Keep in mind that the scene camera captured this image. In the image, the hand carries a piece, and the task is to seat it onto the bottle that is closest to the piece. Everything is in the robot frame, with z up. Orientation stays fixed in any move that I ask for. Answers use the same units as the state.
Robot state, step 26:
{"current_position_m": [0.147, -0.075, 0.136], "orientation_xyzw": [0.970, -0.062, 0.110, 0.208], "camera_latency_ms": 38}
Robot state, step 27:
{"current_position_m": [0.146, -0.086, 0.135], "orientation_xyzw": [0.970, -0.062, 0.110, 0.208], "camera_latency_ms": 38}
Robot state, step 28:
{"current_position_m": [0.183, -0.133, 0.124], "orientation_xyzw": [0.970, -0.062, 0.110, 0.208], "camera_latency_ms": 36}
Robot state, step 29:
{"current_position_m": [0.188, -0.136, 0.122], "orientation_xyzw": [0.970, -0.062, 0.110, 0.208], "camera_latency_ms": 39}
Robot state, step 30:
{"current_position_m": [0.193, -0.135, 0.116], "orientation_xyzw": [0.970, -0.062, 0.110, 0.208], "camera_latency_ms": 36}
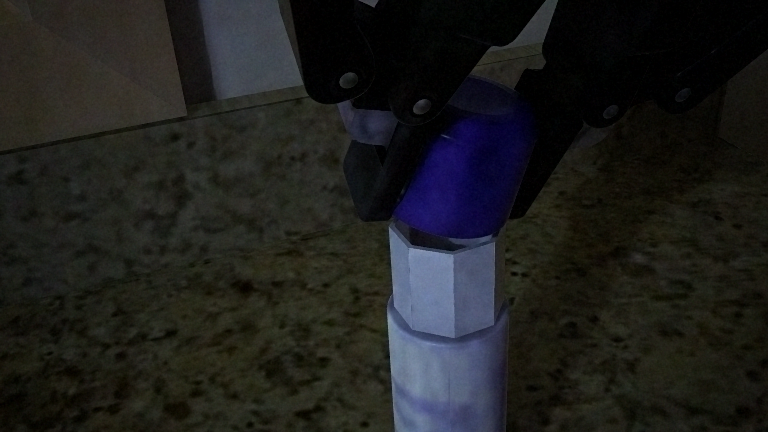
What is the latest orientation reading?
[0.970, -0.062, 0.110, 0.208]

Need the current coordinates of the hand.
[0.193, -0.135, 0.116]

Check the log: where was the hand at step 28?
[0.183, -0.133, 0.124]

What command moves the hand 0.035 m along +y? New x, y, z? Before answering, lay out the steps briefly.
Now at [0.193, -0.135, 0.116]
Move by [0.000, 0.035, 0.000]
x: 0.193 + 0.000 = 0.193
y: -0.135 + 0.035 = -0.100
z: 0.116 + 0.000 = 0.116
=> [0.193, -0.100, 0.116]

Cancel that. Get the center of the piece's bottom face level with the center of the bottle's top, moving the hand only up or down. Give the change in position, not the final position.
[0.000, 0.000, -0.006]
